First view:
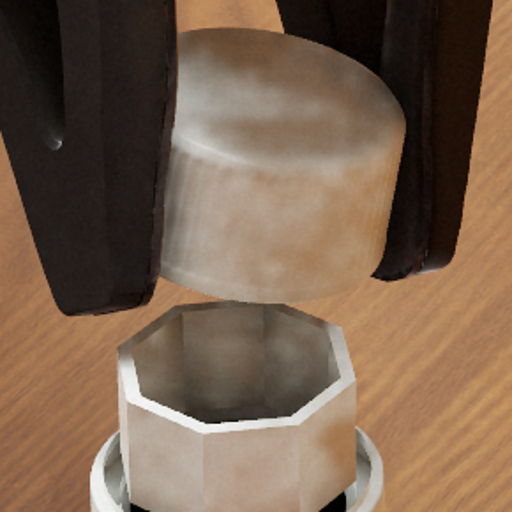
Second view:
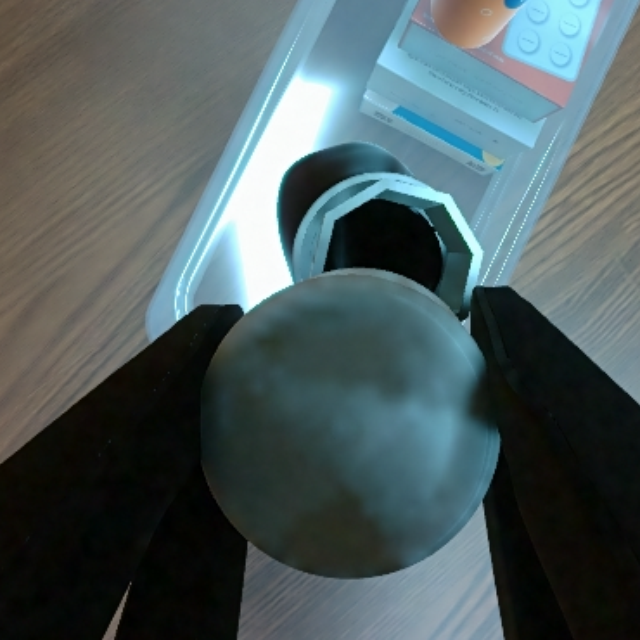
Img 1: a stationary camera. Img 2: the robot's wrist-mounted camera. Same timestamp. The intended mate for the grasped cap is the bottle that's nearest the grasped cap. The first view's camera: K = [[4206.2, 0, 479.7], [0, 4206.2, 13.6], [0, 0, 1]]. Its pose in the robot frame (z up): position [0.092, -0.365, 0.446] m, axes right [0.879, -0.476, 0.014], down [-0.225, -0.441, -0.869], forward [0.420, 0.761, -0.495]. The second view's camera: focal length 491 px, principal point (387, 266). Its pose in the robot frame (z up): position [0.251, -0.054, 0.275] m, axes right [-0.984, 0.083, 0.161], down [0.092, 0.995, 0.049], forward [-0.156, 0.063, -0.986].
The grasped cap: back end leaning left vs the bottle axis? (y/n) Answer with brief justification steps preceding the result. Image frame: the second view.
Leading end at (359, 387)
10 mm back along its center line: (352, 412)
If it were straight, that would be at (369, 415)
The difference has a component of 16.9 px left
At about 9.57 px/mm, that's 16.9 / 9.57 = 1.8 mm
Its back end leans asin(1.8 / 10) = 10° that way, so its leading end points right
=> Yes

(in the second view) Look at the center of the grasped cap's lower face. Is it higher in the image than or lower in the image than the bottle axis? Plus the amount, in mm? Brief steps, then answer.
Leading end at (359, 387), bottle at (398, 267)
Gap along the axis ≈ 6.2 mm
Pushed straight on, it lands at (354, 374)
Its miss has a component of 105.8 px down in the image
Scale that way ≈ 7.24 px/mm
Offset = 105.8 / 7.24 = 14.6 mm
=> 14.6 mm lower

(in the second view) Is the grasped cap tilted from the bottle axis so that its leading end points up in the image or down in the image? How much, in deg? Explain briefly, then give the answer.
Leading end at (359, 387)
10 mm back along its center line: (352, 412)
If it were straight, that would be at (369, 415)
The difference has a component of 3.7 px up in the image
At about 9.44 px/mm, that's 3.7 / 9.44 = 0.4 mm
Its back end leans asin(0.4 / 10) = 2° that way, so its leading end points down in the image
=> 2° down
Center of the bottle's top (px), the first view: (235, 363)
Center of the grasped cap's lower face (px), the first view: (240, 225)
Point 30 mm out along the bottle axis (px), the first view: (230, 105)
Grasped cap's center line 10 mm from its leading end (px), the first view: (256, 141)
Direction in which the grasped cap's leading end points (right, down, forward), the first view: [-0.19, 0.87, 0.46]
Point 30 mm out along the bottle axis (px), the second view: (470, 286)
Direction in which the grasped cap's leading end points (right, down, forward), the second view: [0.02, -0.01, 1.00]
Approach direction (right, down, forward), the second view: [-0.16, -0.05, 0.99]
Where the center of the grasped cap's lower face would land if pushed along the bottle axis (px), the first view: (241, 276)
